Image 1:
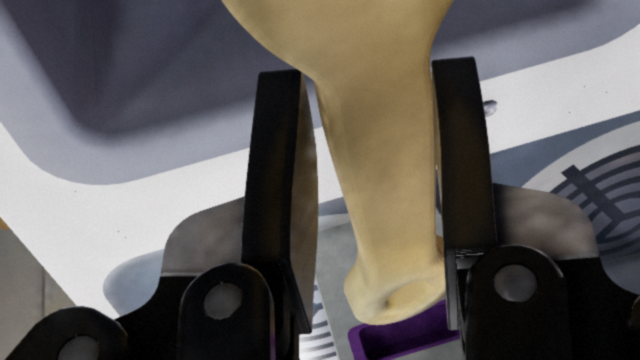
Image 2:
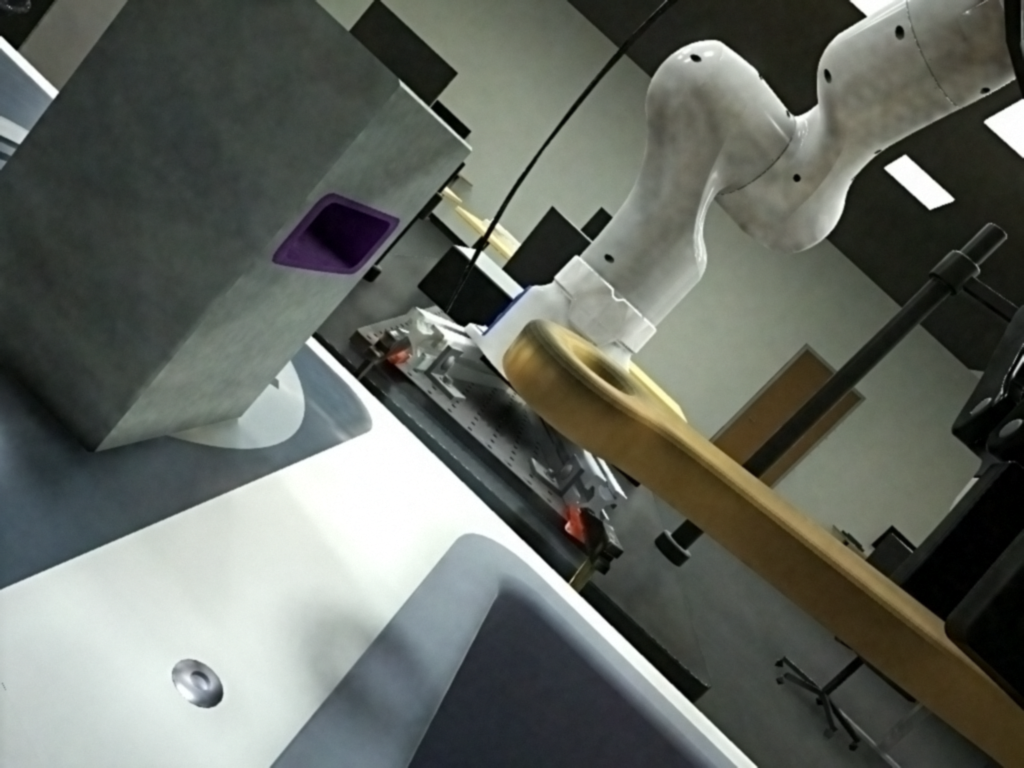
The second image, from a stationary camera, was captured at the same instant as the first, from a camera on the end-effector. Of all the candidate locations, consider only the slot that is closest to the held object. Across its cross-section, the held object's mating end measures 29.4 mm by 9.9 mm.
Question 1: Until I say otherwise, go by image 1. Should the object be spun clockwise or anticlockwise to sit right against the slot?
clockwise
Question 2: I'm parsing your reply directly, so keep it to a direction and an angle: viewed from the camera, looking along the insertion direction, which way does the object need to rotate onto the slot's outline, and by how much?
clockwise 5.8°
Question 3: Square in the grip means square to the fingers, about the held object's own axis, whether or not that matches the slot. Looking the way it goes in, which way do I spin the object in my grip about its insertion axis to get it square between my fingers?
Clockwise
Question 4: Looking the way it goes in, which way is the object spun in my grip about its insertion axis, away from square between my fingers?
Counterclockwise
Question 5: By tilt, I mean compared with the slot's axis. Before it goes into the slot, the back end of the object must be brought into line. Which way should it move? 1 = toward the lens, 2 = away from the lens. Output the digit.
2
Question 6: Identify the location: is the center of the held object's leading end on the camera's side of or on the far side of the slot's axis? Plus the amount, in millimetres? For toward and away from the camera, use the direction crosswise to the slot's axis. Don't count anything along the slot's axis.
camera's side, 8.4 mm
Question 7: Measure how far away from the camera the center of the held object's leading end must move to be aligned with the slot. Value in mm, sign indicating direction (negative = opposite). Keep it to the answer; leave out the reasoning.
8.4
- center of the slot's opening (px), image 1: [410, 331]
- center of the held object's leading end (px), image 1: [405, 303]
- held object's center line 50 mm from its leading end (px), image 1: [391, 207]
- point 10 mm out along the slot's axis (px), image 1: [408, 315]
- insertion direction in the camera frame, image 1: [0.15, 0.61, 0.78]
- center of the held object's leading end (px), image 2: [516, 336]
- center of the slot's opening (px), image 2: [342, 239]
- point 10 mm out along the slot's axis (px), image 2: [384, 279]
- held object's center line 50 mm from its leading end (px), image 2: [752, 528]
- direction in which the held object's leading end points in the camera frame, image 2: [-0.77, -0.63, 0.06]
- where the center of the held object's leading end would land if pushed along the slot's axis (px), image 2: [377, 204]
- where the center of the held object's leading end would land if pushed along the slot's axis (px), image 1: [412, 356]
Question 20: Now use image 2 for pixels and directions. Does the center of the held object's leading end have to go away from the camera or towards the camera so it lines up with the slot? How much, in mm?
towards, 0.7 mm
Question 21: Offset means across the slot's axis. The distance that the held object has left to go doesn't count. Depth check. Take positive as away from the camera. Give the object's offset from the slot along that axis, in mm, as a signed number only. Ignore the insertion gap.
+0.7
